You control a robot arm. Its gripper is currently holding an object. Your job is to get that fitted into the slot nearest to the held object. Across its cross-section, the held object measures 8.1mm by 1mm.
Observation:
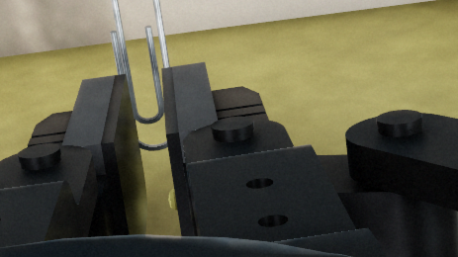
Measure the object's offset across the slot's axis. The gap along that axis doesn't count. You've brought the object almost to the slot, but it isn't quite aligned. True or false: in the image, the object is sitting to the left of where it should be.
True
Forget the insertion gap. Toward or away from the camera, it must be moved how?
Away from the camera
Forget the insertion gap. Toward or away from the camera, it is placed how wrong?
Too much toward the camera
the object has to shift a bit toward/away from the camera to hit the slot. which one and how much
away, 2.7 mm
